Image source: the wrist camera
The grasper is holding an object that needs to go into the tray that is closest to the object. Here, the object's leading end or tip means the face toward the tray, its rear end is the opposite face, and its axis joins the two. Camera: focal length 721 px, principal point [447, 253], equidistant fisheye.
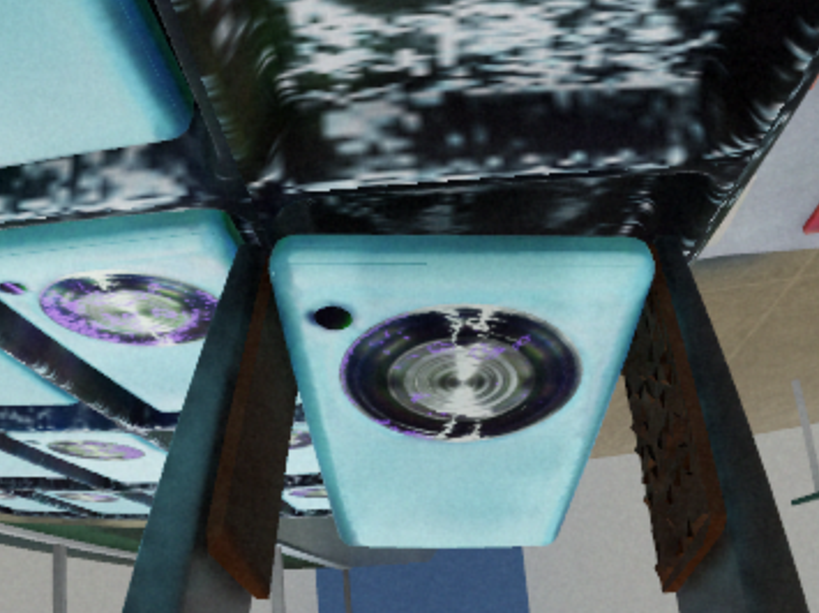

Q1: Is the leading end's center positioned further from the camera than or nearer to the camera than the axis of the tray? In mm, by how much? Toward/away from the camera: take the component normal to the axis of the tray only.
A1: 8.2 mm nearer

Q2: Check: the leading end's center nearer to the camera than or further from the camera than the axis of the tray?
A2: nearer

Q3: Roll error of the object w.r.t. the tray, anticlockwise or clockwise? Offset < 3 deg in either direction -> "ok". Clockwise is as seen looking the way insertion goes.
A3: ok

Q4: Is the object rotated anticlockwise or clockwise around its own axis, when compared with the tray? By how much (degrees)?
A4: 1.4 deg clockwise

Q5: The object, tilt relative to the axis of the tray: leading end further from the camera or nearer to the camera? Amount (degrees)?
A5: 18.2 deg further

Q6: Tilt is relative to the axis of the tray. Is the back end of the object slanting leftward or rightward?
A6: It slants leftward.

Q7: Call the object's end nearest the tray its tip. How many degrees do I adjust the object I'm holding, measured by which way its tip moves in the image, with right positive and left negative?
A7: -3.5°

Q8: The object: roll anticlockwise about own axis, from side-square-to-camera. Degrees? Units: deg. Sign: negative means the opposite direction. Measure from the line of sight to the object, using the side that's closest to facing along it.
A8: -2.1

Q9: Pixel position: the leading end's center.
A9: [453, 424]

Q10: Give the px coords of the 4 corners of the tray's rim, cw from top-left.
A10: [263, 204], [733, 171], [581, 397], [356, 418]

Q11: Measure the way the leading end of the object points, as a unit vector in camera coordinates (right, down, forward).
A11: [-0.01, -0.72, 0.70]

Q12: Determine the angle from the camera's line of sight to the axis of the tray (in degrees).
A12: 70.8

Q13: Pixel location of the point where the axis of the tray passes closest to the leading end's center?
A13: [493, 428]

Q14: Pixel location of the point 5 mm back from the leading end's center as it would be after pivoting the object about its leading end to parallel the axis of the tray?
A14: [456, 448]

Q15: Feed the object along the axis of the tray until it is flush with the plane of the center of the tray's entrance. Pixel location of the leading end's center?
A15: [444, 330]
